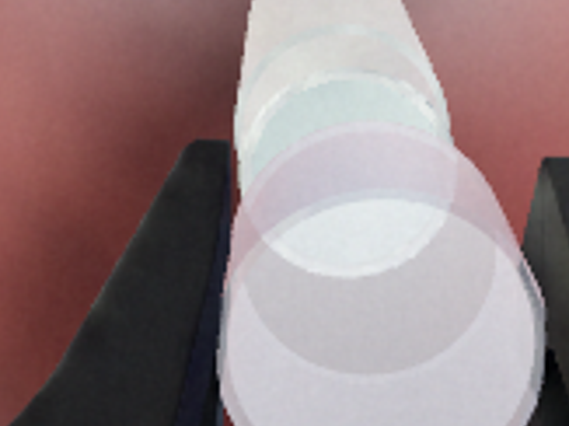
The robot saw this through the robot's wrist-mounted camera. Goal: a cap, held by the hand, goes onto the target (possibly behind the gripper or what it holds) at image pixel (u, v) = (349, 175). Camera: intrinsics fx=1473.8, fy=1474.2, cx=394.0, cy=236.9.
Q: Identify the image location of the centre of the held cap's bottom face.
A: (369, 256)

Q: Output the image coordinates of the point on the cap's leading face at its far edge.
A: (389, 383)

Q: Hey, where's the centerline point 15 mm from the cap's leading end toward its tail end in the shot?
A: (377, 310)

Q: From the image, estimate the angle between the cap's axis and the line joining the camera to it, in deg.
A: 17

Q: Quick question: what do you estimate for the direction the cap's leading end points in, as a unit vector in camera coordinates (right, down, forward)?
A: [-0.06, -0.28, 0.96]

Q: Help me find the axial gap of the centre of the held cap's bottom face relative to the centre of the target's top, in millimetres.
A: 19.6

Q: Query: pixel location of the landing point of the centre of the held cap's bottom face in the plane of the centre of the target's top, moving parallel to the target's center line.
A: (359, 194)

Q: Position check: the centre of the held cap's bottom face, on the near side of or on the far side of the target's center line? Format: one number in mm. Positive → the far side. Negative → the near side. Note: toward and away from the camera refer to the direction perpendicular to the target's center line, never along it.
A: 2.1

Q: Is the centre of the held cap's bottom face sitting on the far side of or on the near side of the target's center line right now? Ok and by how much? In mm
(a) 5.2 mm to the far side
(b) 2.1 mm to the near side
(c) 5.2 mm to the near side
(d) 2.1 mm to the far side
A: d

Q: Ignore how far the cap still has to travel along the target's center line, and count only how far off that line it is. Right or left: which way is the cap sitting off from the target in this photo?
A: right

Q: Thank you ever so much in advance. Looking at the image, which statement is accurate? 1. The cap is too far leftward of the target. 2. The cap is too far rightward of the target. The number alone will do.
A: 2

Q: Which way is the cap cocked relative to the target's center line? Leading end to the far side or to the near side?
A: far side
